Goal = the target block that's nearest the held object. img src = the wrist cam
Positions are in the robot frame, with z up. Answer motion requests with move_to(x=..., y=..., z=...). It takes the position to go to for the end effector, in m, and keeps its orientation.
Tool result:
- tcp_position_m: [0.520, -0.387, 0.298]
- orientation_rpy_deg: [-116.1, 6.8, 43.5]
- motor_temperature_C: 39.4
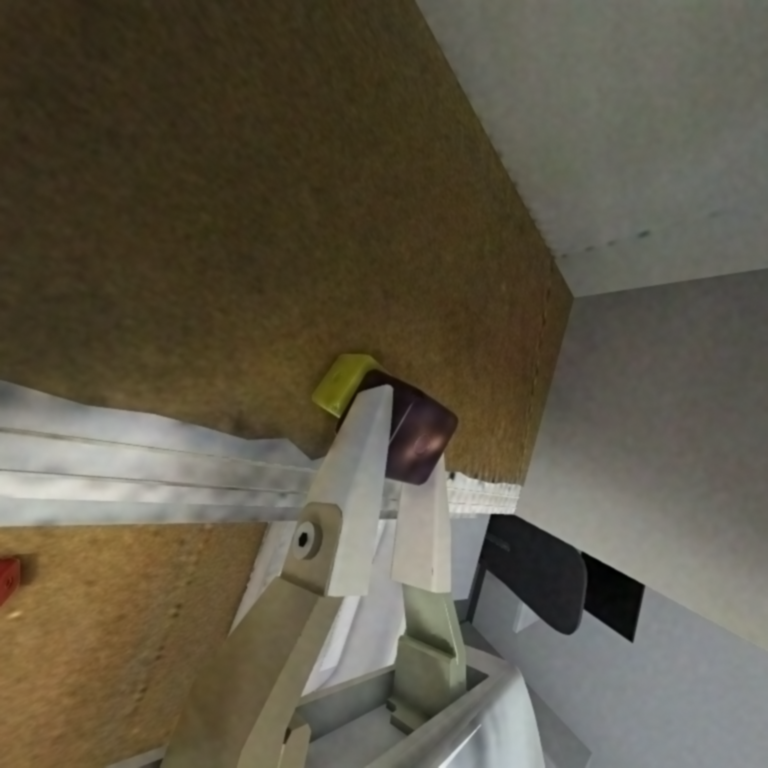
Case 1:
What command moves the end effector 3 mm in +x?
move_to(x=0.523, y=-0.387, z=0.298)
